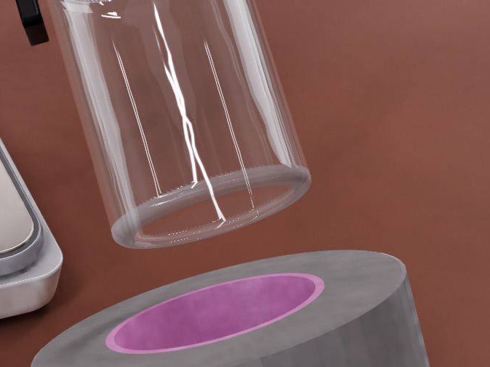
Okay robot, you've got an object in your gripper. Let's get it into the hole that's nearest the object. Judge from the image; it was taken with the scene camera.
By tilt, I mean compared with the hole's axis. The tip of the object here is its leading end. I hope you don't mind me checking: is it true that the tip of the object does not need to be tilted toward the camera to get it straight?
Yes
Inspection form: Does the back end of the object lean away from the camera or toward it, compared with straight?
The back end leans 21.4° away from the camera.
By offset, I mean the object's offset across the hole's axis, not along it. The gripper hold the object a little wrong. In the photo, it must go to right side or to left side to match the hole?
Left side
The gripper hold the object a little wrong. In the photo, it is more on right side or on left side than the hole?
Right side
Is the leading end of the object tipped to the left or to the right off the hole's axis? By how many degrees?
0.8° right
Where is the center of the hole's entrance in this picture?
(213, 311)
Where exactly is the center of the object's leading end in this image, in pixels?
(213, 217)
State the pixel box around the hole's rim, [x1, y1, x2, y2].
[114, 275, 315, 350]
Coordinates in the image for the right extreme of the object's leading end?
(312, 187)
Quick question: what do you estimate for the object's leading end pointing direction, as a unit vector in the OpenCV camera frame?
[0.27, 0.95, -0.18]
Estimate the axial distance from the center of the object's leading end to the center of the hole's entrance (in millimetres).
30
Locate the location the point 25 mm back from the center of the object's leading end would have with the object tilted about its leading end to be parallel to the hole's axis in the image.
(193, 142)
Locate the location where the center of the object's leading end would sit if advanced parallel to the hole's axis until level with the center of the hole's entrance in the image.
(237, 303)
